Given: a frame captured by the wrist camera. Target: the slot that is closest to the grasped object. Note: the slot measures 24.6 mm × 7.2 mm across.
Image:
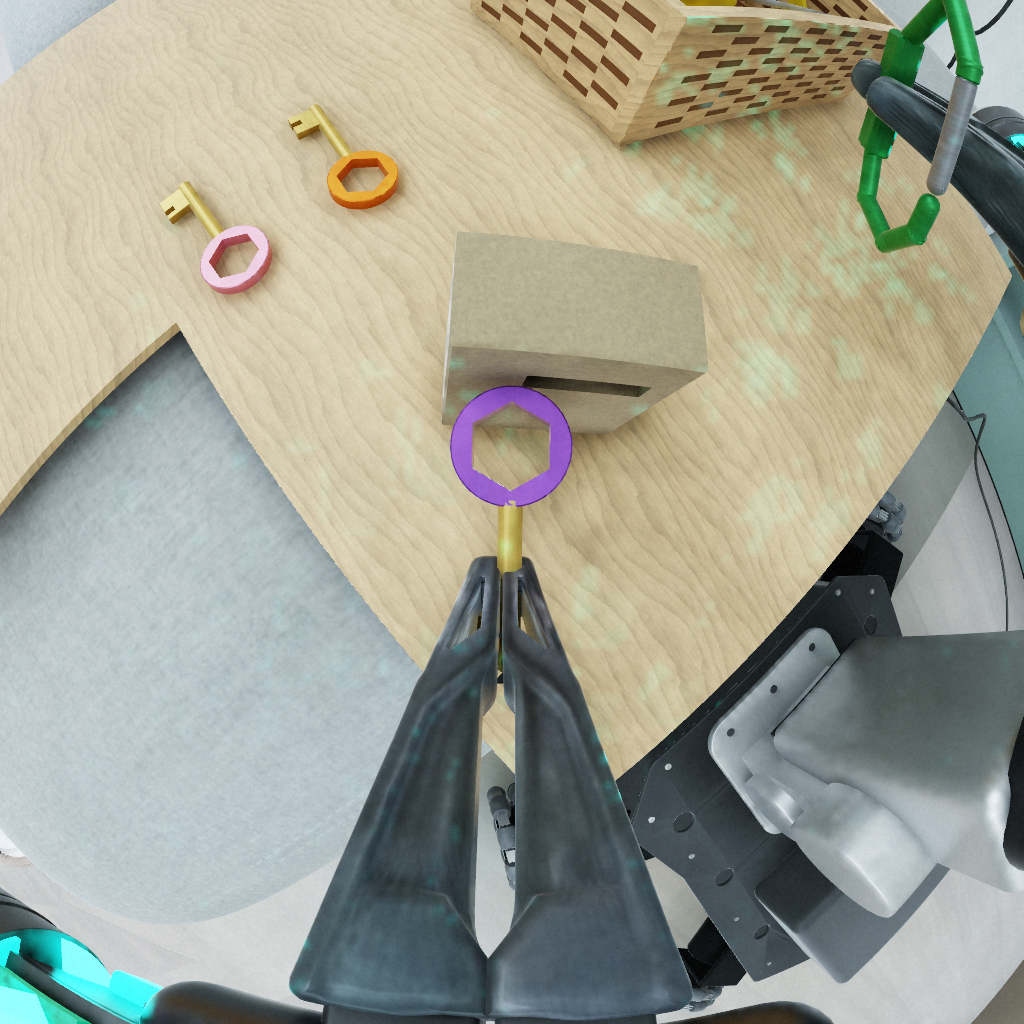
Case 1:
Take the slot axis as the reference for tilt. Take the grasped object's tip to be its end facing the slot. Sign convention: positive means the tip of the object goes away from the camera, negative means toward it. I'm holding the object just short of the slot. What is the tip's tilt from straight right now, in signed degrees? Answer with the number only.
-7
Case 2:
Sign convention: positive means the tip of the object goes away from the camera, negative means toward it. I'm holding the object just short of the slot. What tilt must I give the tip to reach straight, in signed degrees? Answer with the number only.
7
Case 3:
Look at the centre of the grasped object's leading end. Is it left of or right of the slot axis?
left
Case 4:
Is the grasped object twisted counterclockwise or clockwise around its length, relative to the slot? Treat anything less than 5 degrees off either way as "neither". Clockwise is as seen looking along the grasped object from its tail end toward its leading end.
counterclockwise
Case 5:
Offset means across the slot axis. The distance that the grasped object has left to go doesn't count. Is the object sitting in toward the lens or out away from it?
in
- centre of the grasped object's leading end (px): x=512, y=387
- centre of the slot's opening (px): x=586, y=386
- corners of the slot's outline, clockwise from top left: x=527, y=375, x=652, y=387, x=638, y=397, x=520, y=386
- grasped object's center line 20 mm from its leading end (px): x=510, y=496
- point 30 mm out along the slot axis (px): x=586, y=542
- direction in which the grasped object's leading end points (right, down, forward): [0.02, -1.00, -0.05]
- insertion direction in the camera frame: [0.02, -1.00, 0.07]
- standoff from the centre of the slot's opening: 2 mm
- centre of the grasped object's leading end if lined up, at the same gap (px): x=586, y=396
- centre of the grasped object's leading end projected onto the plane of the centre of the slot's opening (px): x=512, y=377
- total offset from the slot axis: 15 mm
